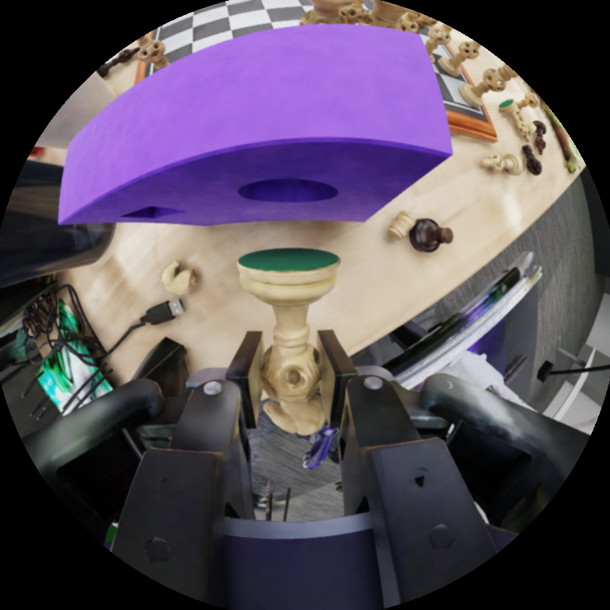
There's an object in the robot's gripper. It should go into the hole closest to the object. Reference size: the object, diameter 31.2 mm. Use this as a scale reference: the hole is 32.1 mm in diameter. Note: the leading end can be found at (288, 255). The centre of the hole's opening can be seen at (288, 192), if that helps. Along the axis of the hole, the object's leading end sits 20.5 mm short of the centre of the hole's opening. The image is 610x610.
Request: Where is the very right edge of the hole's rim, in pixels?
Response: (337, 195)
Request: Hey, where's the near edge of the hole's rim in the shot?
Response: (288, 178)
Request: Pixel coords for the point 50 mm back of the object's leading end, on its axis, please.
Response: (292, 380)
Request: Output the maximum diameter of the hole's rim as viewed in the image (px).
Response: 101 px
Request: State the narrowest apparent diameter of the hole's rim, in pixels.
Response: 23 px
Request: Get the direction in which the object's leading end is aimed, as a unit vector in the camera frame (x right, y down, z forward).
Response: [0.00, -0.91, -0.42]
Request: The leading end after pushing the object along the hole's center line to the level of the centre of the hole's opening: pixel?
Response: (289, 189)
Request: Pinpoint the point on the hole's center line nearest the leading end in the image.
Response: (287, 255)
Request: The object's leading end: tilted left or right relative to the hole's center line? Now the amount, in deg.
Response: Left, 1.5°
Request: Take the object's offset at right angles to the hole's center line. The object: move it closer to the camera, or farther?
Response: Farther
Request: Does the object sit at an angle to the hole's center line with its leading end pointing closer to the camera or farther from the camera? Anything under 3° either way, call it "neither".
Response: Closer
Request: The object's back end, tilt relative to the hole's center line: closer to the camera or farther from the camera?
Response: Farther
